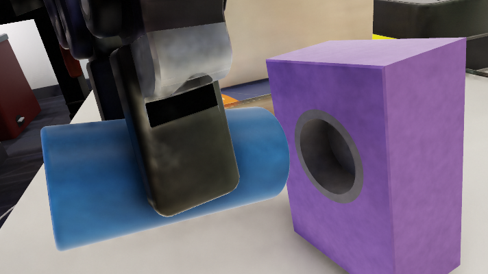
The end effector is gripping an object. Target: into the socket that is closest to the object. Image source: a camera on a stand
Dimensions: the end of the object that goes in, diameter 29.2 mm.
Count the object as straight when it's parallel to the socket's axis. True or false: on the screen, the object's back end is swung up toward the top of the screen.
True
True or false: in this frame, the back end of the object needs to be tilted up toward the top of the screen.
False
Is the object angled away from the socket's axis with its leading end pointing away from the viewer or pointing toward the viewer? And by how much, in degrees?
10 deg away
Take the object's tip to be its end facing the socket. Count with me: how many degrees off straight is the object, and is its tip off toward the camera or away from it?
10 degrees, away from the camera.
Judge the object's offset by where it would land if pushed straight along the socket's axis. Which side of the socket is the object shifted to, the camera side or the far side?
The camera side, 18 mm.
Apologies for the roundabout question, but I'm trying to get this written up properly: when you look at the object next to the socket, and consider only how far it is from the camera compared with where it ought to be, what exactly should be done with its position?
Move it farther from the camera
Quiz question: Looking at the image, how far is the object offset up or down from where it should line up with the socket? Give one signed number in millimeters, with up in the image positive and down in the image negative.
+10 mm
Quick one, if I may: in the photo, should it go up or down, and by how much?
Down, 10 mm
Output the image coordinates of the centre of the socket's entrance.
(325, 156)
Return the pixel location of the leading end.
(262, 152)
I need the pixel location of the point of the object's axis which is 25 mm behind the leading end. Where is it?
(188, 164)
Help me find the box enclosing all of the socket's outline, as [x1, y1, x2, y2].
[300, 118, 355, 194]
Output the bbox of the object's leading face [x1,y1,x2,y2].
[238, 106, 291, 198]
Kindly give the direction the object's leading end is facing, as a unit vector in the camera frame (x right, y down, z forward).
[0.87, -0.12, 0.48]
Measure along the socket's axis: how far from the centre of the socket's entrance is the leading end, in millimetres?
33 mm
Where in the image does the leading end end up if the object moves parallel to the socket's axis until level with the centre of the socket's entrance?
(341, 120)
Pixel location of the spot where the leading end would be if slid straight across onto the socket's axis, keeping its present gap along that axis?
(254, 188)
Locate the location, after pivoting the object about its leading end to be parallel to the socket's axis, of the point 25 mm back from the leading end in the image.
(189, 181)
